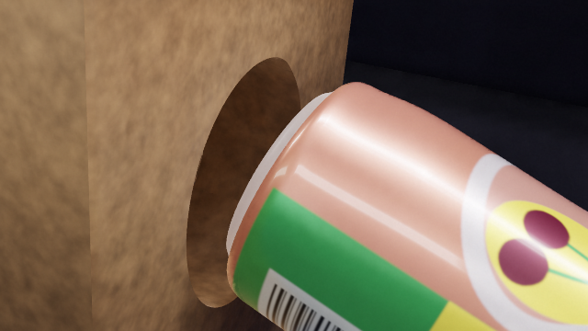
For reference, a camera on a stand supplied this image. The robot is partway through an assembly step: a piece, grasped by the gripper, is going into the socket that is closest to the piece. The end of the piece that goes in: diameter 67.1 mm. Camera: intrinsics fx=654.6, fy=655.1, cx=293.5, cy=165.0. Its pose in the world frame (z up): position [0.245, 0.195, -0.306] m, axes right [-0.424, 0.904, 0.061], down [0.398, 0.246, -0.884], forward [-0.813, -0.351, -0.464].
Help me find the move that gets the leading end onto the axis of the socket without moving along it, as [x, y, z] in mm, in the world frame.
[0.7, 0.0, -4.6]

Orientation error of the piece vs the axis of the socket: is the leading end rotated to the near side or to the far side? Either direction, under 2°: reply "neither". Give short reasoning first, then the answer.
If it were straight, the piece would be seen about 71° from end-on
It's seen about 76° from end-on
Its rear end leans 76 - 71 = 5° to the far side, so its leading end points to the near side
Answer: near side

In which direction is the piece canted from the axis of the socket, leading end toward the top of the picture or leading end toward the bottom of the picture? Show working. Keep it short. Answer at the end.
Leading end at [283, 174]
50 mm back along its center line: [444, 278]
If it were straight, that would be at [468, 222]
The difference has a component of 60.7 px toward the bottom of the picture
At about 4.02 px/mm, that's 60.7 / 4.02 = 15.1 mm
Its rear end leans asin(15.1 / 50) = 18° that way, so its leading end points toward the top of the picture
Answer: up

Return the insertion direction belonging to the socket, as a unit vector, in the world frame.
[0.04, -1.00, 0.00]

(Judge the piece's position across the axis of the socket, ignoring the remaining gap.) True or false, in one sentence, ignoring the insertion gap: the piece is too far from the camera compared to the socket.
False, it is not too far from the camera.

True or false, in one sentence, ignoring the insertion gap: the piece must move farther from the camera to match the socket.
True, it must move farther from the camera.

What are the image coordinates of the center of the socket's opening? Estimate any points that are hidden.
[252, 182]

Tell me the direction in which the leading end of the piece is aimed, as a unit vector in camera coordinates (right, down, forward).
[-0.82, -0.52, 0.24]

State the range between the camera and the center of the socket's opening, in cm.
18.2 cm

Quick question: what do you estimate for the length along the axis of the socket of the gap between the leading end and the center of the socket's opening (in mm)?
8.7 mm

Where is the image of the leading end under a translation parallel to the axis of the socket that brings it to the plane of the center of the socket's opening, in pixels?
[254, 167]
